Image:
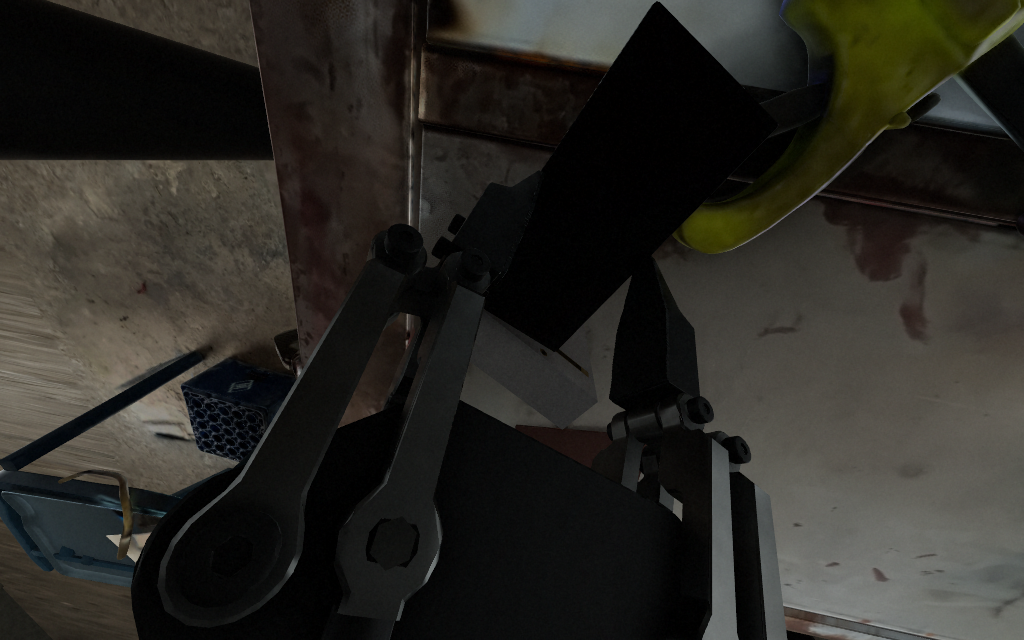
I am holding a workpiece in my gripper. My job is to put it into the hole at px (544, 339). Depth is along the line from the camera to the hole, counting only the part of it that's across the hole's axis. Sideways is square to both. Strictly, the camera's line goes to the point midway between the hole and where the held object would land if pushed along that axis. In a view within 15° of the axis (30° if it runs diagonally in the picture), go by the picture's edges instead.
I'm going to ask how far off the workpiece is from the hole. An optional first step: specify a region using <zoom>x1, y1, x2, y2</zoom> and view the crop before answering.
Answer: <zoom>300, 0, 820, 520</zoom>
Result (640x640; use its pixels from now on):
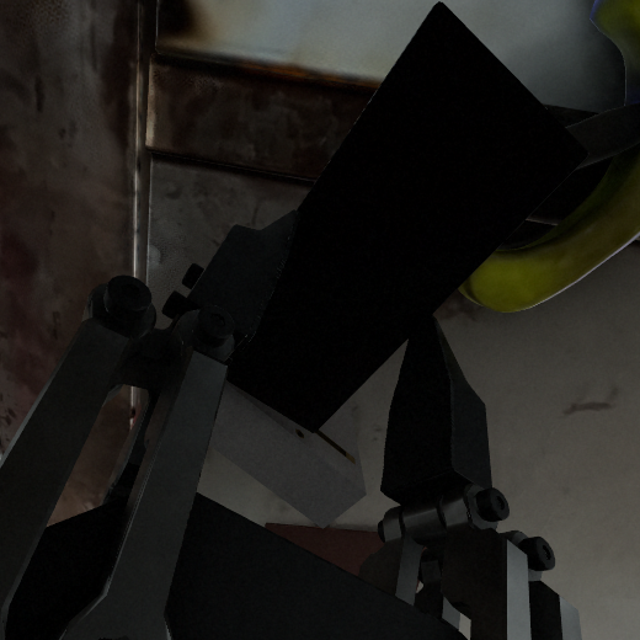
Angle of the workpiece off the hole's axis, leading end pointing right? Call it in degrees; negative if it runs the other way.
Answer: 2.8
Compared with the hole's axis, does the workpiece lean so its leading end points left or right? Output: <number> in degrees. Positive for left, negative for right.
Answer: -2.8
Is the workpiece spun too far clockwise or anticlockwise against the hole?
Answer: anticlockwise
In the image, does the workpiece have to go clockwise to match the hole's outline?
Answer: Yes.
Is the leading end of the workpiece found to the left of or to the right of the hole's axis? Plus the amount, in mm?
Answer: Left, 17.9 mm
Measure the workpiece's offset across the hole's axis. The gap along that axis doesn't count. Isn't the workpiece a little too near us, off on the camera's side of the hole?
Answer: Yes
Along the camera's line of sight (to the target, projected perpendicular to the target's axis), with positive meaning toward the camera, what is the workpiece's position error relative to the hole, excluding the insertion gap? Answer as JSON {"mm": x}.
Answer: {"mm": 28.6}
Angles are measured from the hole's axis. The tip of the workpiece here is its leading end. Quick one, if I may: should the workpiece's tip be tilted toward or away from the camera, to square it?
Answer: Toward
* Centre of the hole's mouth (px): [300, 418]
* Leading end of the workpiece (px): [257, 397]
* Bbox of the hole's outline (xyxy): [252, 377, 346, 457]
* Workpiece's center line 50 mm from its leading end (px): [347, 288]
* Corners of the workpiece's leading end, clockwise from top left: [196, 358], [313, 429], [313, 434], [194, 362]
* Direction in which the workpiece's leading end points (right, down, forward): [-0.55, 0.67, 0.49]
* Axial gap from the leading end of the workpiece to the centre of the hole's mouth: 5.3 mm
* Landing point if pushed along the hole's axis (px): [248, 407]
